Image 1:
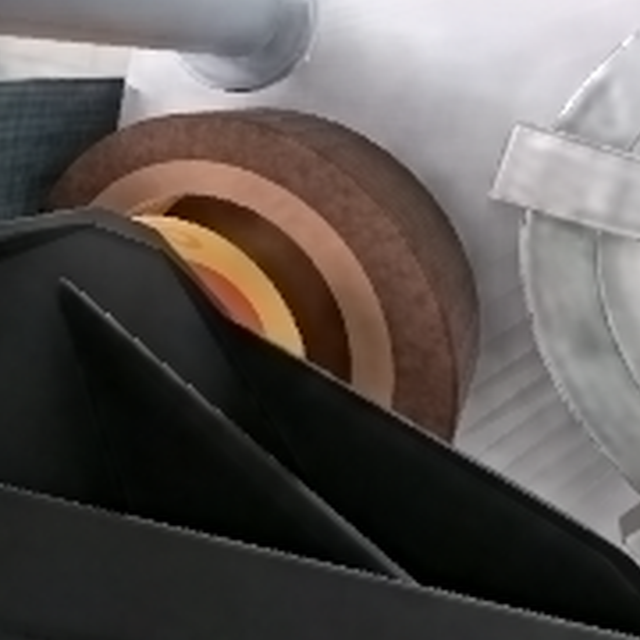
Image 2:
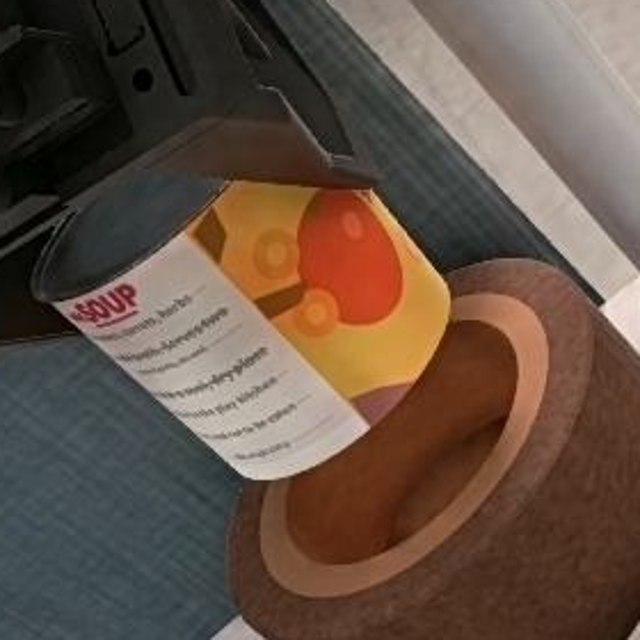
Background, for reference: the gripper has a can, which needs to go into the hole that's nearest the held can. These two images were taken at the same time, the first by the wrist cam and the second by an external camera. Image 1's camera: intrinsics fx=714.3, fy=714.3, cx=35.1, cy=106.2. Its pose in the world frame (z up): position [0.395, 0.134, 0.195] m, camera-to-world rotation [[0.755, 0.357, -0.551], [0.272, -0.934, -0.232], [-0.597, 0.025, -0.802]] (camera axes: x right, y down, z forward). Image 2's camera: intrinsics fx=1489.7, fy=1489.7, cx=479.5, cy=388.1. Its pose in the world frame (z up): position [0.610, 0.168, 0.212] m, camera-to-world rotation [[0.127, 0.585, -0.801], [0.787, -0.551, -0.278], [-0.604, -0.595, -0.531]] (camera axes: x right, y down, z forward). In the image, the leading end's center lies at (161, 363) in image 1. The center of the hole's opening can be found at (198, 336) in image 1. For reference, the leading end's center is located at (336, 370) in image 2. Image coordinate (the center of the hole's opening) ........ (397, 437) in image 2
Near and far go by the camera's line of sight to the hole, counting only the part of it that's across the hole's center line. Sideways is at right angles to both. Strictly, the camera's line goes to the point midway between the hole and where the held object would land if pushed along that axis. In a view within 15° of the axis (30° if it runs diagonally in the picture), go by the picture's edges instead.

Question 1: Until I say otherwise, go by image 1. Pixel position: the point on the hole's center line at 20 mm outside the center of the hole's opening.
(158, 364)
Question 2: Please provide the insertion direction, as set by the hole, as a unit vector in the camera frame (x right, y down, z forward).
[0.60, -0.03, 0.80]
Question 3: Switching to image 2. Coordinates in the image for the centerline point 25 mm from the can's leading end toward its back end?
(259, 288)
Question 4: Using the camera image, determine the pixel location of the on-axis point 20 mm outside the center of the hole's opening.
(337, 383)
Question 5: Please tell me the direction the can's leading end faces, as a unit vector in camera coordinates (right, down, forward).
[0.57, 0.65, 0.50]
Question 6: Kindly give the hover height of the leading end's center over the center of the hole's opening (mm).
23.7
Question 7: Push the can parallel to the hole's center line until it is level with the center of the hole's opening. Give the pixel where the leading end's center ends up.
(407, 435)
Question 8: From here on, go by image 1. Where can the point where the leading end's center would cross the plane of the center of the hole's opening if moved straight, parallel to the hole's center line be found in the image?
(209, 330)
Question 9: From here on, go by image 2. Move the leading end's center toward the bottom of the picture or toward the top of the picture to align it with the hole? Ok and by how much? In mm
1.8 mm down
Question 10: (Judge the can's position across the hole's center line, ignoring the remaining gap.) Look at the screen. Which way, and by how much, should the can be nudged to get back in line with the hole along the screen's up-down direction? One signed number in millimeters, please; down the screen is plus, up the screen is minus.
+1.8 mm
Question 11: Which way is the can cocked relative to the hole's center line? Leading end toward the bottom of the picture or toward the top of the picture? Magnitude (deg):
4 degrees down
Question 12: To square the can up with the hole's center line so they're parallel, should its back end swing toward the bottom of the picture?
Yes
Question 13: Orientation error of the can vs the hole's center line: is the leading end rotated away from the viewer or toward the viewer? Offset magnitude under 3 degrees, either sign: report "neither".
neither
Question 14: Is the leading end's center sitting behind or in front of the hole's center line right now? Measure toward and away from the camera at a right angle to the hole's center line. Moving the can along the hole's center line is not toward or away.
In front
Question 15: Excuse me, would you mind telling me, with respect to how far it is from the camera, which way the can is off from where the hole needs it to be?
Too near the camera
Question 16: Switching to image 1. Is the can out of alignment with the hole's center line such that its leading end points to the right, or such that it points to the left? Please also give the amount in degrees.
2 degrees right
